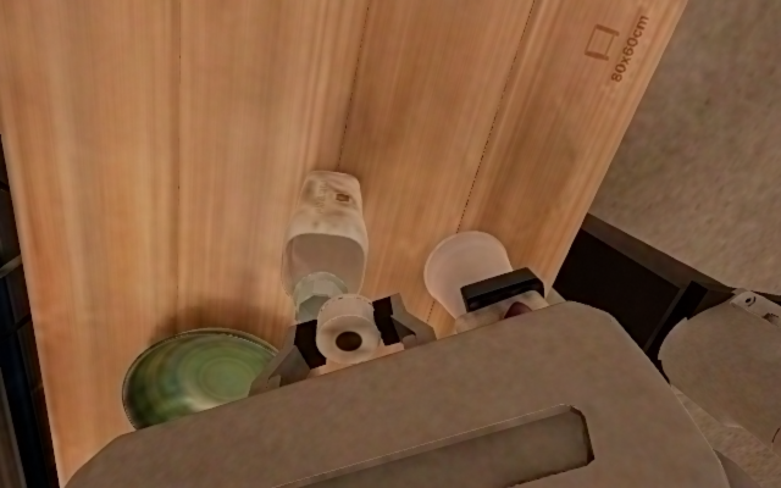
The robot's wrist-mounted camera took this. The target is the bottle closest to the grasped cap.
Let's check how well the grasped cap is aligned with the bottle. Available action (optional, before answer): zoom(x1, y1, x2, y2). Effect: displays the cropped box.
zoom(230, 230, 410, 410)
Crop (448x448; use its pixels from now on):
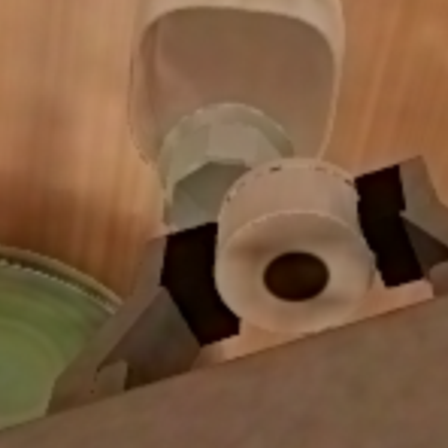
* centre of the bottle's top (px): (222, 207)
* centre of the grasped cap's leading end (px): (296, 217)
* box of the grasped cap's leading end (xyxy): [219, 155, 370, 274]
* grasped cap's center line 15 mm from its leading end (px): (296, 268)
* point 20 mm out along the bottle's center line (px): (216, 268)
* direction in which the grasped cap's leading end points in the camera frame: [-0.11, -0.48, 0.87]
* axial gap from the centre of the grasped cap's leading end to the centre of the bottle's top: 4.4 mm
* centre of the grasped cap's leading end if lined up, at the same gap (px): (221, 219)
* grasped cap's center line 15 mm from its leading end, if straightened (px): (297, 263)
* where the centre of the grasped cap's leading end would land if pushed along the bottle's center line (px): (295, 204)
